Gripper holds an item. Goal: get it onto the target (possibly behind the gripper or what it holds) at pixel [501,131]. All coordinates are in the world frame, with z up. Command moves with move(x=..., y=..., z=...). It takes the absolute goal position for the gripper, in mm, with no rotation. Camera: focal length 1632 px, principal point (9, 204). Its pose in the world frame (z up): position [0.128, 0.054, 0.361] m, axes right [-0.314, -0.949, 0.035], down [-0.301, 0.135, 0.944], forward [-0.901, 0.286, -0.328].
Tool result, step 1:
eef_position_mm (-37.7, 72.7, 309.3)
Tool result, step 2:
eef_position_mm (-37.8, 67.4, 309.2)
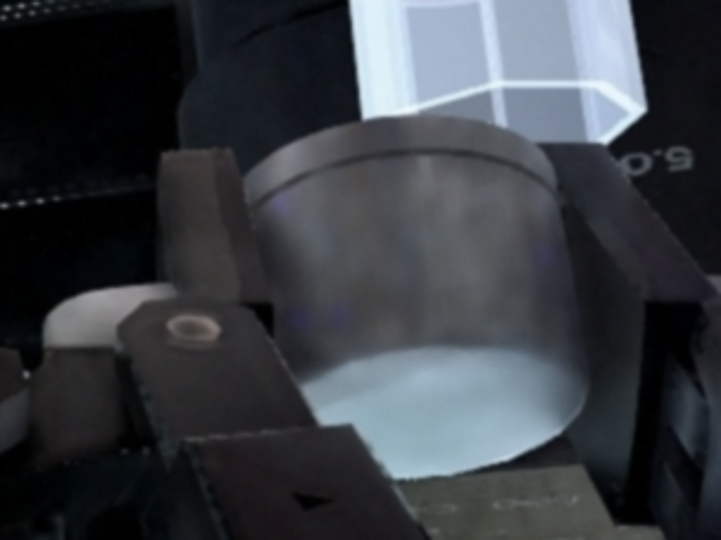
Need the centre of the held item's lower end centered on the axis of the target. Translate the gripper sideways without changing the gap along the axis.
move(x=-38.7, y=55.7, z=309.2)
